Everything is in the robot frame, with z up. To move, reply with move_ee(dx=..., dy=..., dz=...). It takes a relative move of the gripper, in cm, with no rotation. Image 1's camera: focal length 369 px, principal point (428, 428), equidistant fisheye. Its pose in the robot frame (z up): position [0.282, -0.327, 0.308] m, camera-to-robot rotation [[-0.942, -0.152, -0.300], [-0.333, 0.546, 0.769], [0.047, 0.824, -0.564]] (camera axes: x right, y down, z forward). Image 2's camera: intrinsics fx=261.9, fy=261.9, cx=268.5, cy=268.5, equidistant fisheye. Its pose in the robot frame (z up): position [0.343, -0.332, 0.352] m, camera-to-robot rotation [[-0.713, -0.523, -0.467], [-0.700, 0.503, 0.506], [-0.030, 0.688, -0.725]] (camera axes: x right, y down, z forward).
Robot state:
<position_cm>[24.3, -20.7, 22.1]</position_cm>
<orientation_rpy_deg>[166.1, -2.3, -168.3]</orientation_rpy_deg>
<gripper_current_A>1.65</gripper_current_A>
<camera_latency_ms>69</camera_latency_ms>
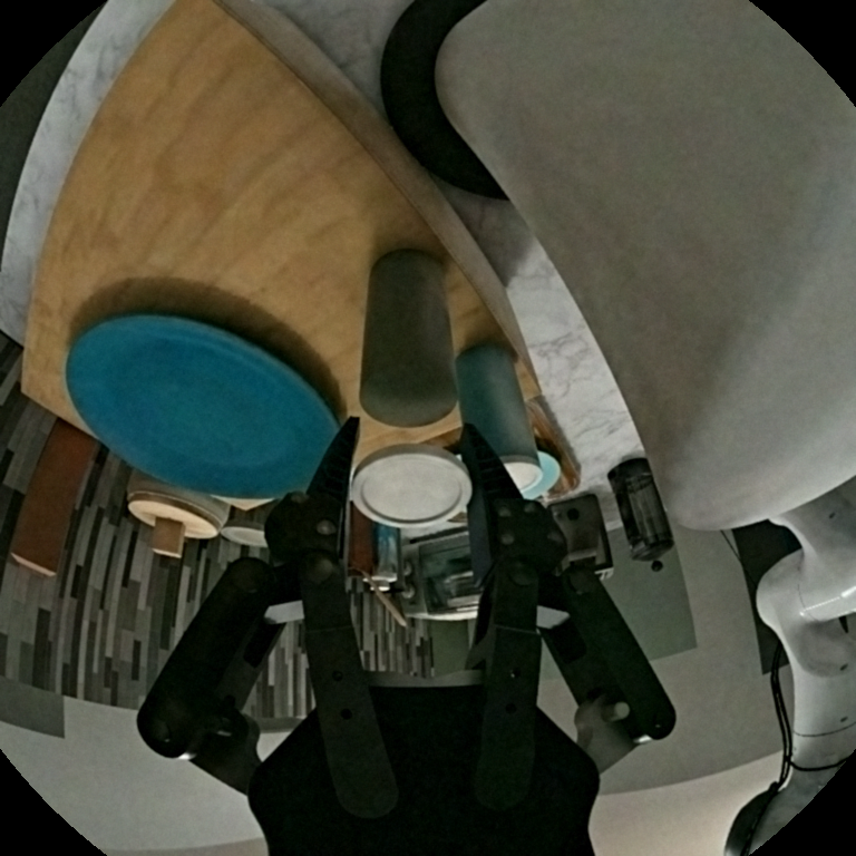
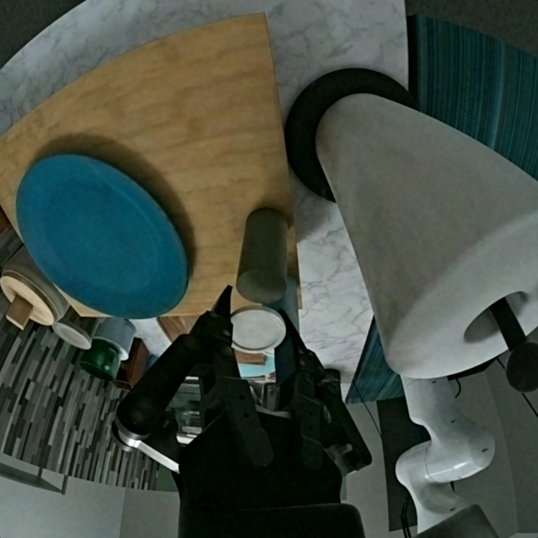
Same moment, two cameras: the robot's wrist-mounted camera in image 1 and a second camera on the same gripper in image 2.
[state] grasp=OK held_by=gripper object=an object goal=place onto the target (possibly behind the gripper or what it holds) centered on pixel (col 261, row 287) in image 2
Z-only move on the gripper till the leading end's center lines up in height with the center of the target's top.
move_ee(dx=0.0, dy=0.0, dz=-3.3)

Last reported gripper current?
1.65 A

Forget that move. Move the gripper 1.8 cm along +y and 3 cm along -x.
move_ee(dx=-3.0, dy=1.8, dz=0.0)
